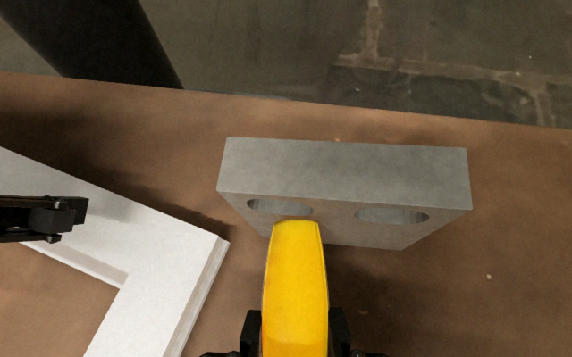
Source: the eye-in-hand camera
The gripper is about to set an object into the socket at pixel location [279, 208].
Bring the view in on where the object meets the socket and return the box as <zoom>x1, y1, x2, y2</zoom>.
<zoom>160, 87, 430, 357</zoom>
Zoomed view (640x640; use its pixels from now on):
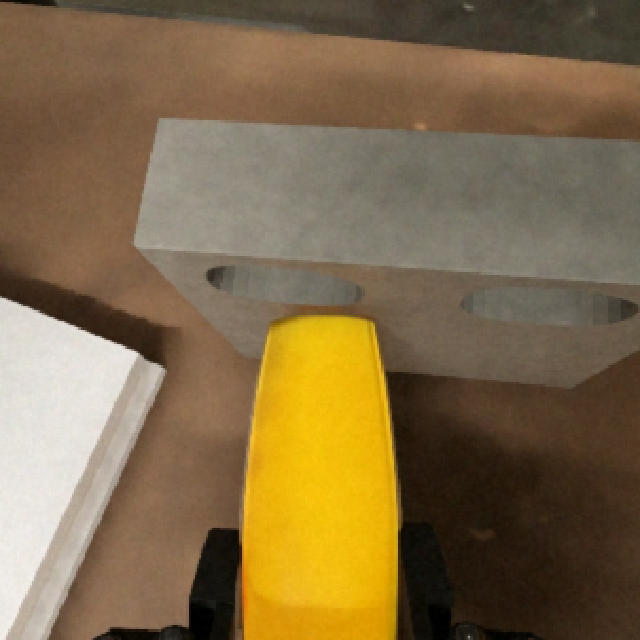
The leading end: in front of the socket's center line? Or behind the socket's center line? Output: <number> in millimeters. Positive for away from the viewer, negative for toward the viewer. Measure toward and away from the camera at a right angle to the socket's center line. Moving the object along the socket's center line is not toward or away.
19.3
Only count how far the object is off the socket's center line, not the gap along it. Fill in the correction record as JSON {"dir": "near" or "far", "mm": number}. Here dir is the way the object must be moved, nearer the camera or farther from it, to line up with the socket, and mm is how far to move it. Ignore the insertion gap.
{"dir": "near", "mm": 19.3}
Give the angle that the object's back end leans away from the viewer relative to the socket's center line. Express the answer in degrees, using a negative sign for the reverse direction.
-7
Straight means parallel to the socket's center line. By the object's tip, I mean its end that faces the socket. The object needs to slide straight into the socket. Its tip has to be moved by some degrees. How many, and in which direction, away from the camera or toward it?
7 degrees, toward the camera.
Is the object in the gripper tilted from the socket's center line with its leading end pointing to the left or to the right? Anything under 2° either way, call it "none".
Left
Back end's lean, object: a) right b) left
a
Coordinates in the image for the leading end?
(321, 317)
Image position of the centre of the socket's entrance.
(284, 287)
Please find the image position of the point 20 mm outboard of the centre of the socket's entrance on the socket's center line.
(272, 386)
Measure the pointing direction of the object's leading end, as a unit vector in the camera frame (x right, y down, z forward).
[0.02, -0.89, 0.46]
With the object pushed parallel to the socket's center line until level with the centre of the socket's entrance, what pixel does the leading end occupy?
(322, 313)
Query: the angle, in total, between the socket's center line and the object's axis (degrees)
8
